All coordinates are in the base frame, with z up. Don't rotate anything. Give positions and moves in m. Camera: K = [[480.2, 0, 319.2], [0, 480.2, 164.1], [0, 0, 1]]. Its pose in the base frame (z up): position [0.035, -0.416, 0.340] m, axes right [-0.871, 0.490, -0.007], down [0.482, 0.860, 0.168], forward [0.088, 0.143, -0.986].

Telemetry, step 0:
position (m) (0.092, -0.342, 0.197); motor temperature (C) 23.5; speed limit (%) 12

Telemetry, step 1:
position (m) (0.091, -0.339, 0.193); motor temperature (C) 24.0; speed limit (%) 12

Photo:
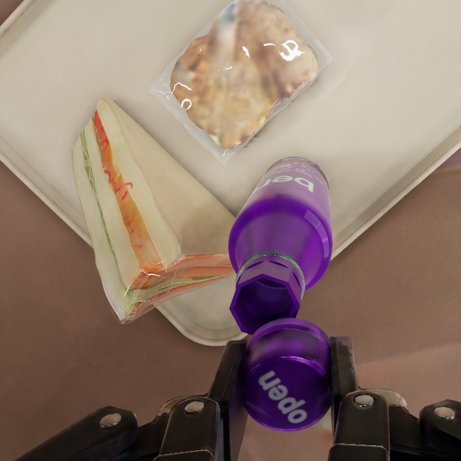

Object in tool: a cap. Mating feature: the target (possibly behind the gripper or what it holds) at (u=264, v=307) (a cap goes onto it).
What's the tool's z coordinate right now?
0.193
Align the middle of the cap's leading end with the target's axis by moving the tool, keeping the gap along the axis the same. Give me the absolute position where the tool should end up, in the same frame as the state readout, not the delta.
(0.092, -0.355, 0.193)
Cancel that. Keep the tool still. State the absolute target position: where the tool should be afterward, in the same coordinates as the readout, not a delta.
(0.091, -0.339, 0.193)
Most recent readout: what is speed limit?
12%
